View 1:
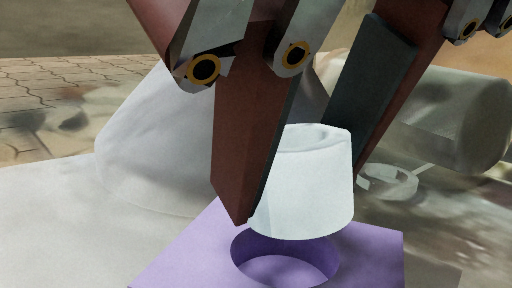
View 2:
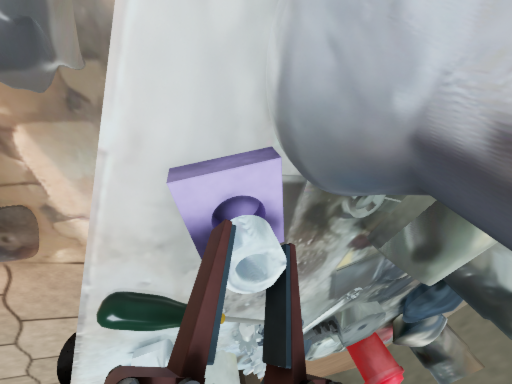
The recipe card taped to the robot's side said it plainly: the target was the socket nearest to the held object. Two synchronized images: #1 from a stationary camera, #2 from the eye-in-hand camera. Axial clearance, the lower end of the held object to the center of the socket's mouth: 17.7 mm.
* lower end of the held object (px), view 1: [298, 211]
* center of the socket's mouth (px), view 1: [284, 251]
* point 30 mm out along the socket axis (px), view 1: [291, 178]
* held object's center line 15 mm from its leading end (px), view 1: [295, 172]
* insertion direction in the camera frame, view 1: [-0.06, 0.94, 0.33]
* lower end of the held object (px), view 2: [245, 238]
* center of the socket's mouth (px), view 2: [239, 218]
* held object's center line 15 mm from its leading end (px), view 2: [250, 254]
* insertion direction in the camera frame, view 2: [-0.26, -0.56, 0.79]
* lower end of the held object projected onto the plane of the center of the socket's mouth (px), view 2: [240, 221]
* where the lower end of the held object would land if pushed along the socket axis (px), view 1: [294, 253]
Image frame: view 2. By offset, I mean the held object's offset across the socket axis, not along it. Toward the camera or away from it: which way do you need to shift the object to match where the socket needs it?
Toward
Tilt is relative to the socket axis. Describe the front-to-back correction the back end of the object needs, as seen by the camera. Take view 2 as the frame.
Leaning away from the camera
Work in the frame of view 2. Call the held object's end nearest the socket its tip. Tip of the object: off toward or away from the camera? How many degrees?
Away, 10°
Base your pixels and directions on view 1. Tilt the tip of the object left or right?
Left
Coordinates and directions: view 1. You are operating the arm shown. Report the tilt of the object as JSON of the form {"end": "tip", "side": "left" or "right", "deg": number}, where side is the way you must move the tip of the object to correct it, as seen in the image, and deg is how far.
{"end": "tip", "side": "left", "deg": 10}
